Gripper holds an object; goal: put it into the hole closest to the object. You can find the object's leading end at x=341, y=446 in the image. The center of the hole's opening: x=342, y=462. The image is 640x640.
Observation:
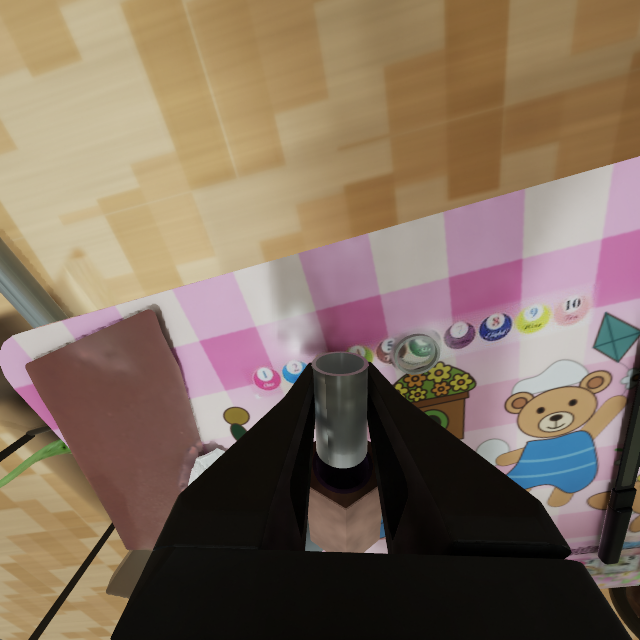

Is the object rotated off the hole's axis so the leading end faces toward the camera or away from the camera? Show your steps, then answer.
If it were straight, the object would be seen about 39° from end-on
It's seen about 47° from end-on
Its back end leans 47 - 39 = 8° away from the camera, so its leading end points toward the camera
Final answer: Toward
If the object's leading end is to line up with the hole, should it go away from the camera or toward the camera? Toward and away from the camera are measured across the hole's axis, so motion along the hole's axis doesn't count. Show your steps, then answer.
Leading end at x=341, y=446, hole at x=342, y=462
Gap along the axis ≈ 6.9 mm
Pushed straight in, it lands at x=341, y=455
Its miss has a component of 6.2 px away from the camera
Scale that way ≈ 1.79 px/mm
Offset = 6.2 / 1.79 = 3.5 mm
Final answer: Toward
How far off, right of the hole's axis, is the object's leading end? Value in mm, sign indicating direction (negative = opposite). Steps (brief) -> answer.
Leading end at x=341, y=446, hole at x=342, y=462
Gap along the axis ≈ 6.9 mm
Pushed straight in, it lands at x=341, y=455
Its miss has a component of 0.3 px left
Scale that way ≈ 1.94 px/mm
Offset = 0.3 / 1.94 = 0.2 mm
Final answer: -0.2
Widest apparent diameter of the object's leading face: 51 px
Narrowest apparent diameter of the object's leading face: 40 px
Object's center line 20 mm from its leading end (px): x=340, y=412
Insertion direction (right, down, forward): [0.05, 0.92, 0.38]
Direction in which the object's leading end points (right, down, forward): [0.04, 0.97, 0.26]
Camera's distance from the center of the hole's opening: 14.0 cm
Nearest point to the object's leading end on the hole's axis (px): x=341, y=452
